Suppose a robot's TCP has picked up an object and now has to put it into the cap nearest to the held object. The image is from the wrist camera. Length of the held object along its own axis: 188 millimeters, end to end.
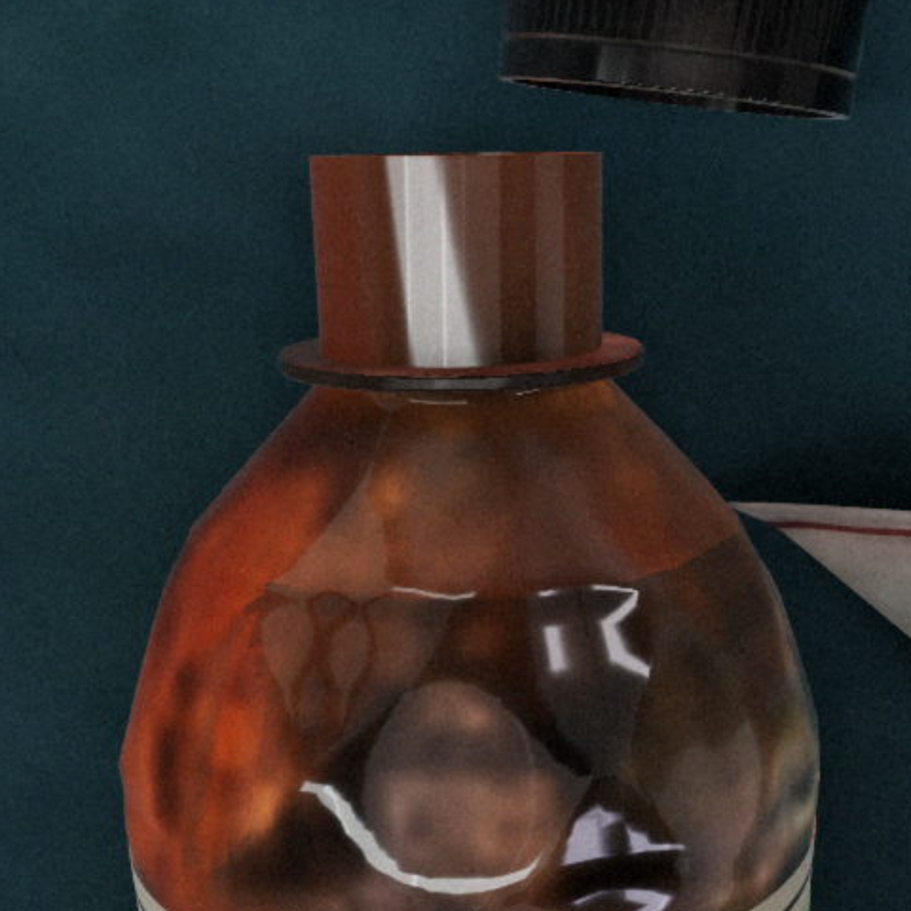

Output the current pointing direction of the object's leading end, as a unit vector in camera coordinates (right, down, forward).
[-0.01, -0.95, -0.30]

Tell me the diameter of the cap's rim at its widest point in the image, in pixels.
324 px

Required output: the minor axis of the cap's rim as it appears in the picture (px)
12 px

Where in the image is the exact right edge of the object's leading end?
(602, 151)

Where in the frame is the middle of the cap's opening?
(672, 99)

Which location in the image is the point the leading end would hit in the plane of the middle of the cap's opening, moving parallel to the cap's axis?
(462, 74)

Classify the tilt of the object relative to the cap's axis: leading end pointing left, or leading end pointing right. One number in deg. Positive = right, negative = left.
-7

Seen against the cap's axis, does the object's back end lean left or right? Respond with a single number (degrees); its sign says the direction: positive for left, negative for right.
-7

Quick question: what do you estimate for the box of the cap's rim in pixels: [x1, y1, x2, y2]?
[513, 79, 835, 117]

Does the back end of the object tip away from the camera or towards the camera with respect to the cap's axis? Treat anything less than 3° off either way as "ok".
ok

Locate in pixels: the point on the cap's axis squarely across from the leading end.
(663, 177)

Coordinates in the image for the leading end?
(456, 153)
